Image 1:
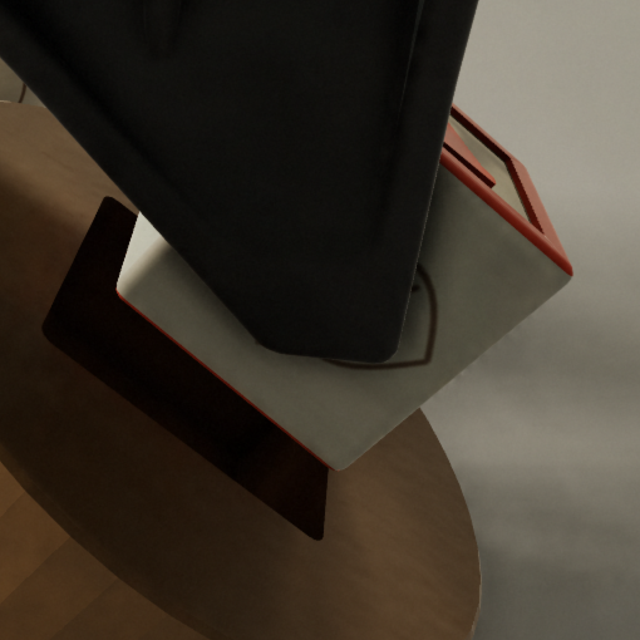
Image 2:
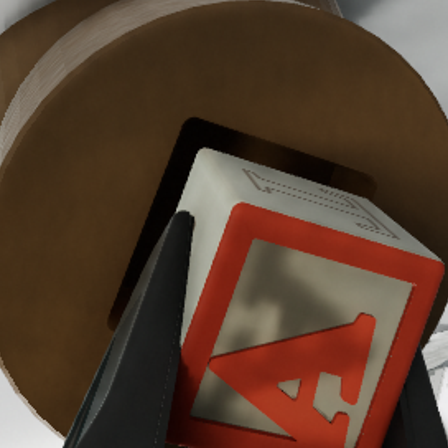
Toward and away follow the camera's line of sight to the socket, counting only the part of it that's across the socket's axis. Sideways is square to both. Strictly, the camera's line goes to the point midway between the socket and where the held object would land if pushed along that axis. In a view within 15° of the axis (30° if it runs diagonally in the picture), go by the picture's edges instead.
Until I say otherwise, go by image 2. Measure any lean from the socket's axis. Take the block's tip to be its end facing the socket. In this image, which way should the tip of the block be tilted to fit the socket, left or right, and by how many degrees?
Left, 2.9 degrees
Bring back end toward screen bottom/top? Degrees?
Toward screen bottom, 3.9°
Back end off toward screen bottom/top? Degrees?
Toward screen top, 3.9°
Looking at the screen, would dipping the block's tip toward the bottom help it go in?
No
